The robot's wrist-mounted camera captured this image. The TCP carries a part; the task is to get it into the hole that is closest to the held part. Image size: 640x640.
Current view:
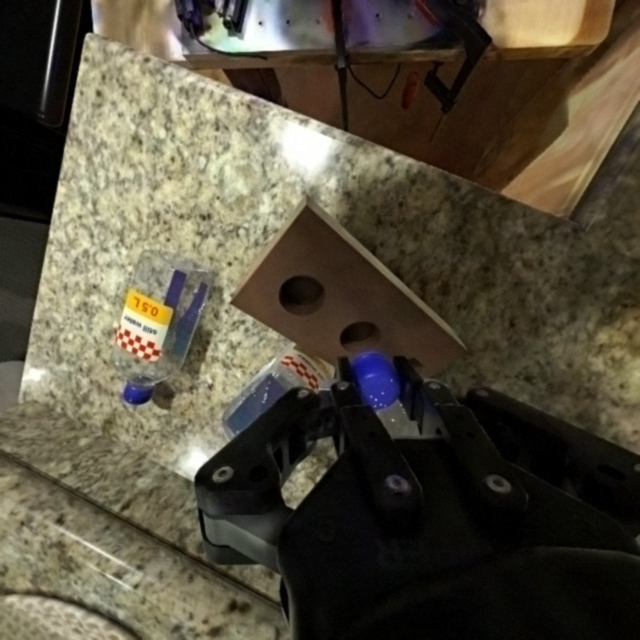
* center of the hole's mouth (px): [360, 338]
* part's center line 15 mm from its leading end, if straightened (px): [374, 387]
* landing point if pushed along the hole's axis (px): [359, 332]
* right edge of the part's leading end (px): [391, 363]
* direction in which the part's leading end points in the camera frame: [0.00, -0.46, 0.89]

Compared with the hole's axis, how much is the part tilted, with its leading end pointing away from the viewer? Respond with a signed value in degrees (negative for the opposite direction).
8

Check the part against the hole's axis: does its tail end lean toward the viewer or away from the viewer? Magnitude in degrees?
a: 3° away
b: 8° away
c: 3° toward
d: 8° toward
d
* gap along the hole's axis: 38.5 mm
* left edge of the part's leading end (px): [347, 374]

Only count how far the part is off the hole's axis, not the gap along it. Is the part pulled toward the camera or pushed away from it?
pulled
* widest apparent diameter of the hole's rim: 41 px
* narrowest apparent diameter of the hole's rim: 31 px
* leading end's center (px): [369, 369]
